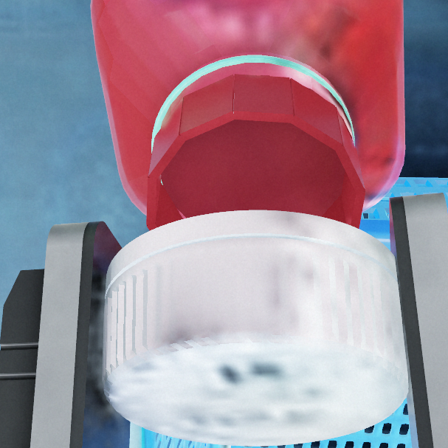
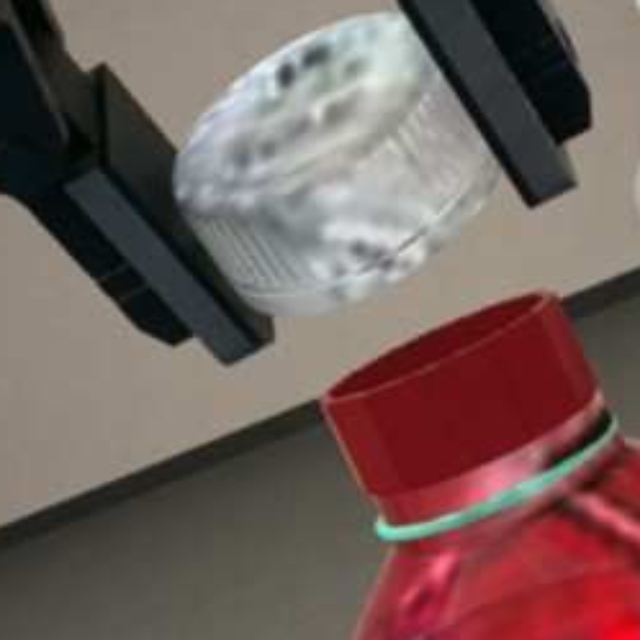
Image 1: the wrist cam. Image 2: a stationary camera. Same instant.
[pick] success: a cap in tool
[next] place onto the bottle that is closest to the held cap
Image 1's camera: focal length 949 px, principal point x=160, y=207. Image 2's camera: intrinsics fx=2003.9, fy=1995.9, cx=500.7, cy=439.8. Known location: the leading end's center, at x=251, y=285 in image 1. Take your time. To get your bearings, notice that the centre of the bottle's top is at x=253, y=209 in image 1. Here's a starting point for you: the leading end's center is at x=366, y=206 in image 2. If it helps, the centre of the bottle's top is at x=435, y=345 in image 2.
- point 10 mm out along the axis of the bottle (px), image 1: x=254, y=245
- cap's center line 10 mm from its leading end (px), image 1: x=253, y=353
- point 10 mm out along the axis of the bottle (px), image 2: x=403, y=276
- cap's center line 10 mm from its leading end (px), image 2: x=327, y=148
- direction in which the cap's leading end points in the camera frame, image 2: [0.46, 0.67, 0.59]
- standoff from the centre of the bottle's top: 20.2 mm
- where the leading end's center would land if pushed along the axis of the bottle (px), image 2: x=432, y=346
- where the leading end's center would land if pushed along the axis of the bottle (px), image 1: x=250, y=207

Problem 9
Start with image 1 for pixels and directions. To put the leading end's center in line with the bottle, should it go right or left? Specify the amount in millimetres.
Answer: 0.5 mm right

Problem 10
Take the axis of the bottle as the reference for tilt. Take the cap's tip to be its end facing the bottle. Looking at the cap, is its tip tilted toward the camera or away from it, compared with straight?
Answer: toward

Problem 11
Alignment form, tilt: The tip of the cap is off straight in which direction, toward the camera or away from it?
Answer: The tip is off straight by 26.3° toward the camera.
